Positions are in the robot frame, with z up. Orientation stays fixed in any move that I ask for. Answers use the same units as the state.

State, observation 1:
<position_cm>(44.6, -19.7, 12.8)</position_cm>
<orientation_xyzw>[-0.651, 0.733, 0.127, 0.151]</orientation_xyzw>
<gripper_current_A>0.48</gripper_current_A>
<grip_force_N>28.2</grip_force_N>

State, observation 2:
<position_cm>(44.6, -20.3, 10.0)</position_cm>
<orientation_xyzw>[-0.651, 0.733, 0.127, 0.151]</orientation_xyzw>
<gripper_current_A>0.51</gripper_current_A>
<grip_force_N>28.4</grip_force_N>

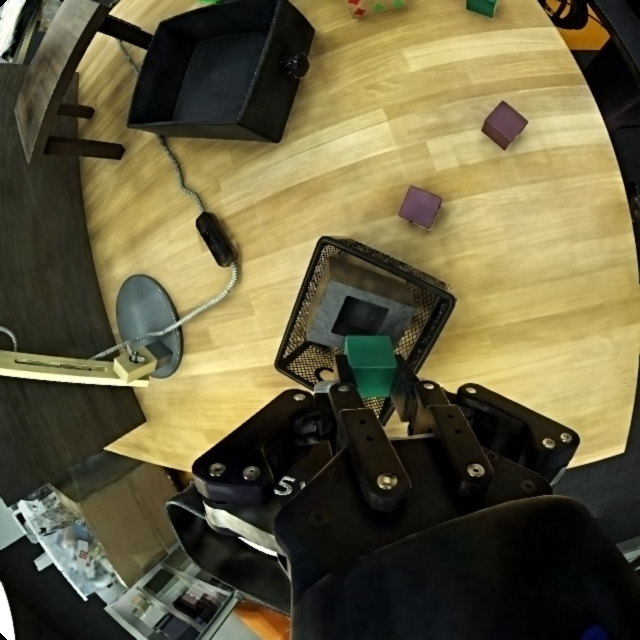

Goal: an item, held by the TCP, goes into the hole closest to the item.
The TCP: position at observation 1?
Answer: (44.6, -19.7, 12.8)
